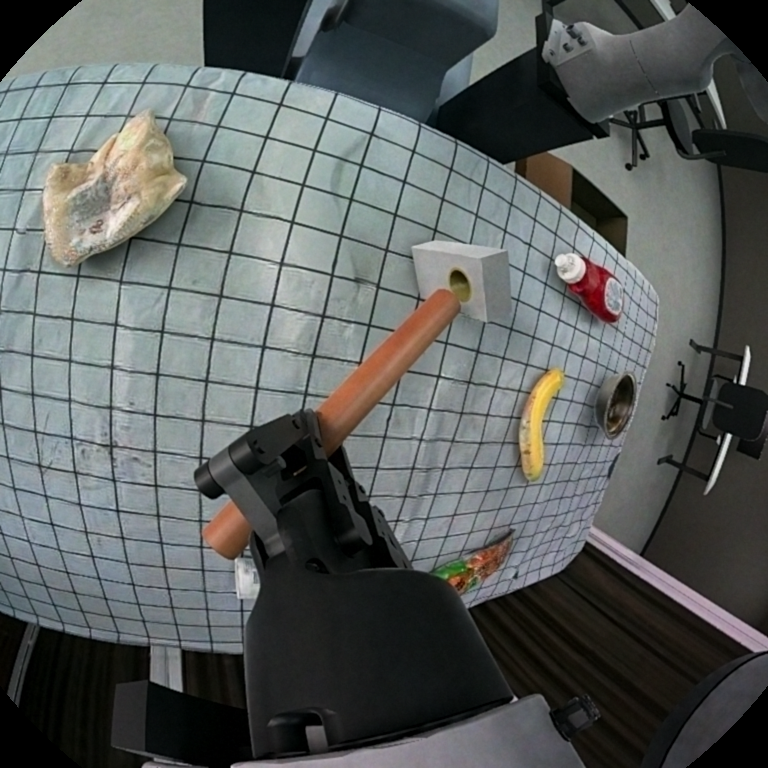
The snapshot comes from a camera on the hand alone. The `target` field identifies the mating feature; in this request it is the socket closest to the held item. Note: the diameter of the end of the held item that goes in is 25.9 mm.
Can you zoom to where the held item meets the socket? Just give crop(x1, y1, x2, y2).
crop(310, 220, 510, 420)
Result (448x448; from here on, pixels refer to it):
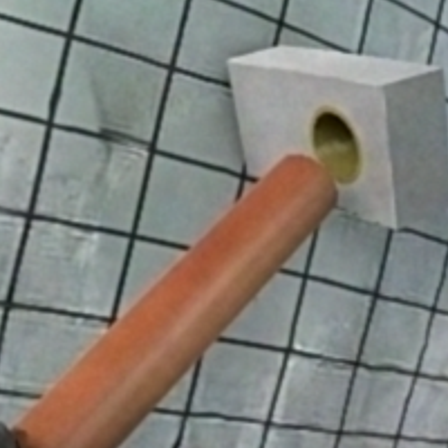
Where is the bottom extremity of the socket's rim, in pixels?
[347, 178]
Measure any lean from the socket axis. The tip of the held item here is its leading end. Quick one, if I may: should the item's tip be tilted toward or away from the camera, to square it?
Toward
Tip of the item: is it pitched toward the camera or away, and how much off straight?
Away, 12°
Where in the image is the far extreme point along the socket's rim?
[317, 152]
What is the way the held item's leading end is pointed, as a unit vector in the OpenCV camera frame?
[0.62, -0.68, 0.39]
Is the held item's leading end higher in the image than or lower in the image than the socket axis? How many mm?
lower, 9.5 mm
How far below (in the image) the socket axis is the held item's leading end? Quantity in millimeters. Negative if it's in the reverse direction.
9.5
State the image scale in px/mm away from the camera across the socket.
1.5
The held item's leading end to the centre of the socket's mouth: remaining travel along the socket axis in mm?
19.8 mm
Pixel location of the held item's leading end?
[308, 182]
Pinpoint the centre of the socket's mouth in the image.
[335, 145]
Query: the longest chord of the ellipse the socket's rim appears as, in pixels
70 px
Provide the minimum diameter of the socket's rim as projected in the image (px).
40 px
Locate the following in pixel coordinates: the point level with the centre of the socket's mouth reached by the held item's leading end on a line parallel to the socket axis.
[350, 167]
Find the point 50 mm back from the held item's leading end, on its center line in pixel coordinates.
[227, 267]
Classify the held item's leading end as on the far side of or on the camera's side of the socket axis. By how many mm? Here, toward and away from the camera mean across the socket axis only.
camera's side, 4.5 mm
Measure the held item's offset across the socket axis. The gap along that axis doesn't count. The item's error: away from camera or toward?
Toward the camera.
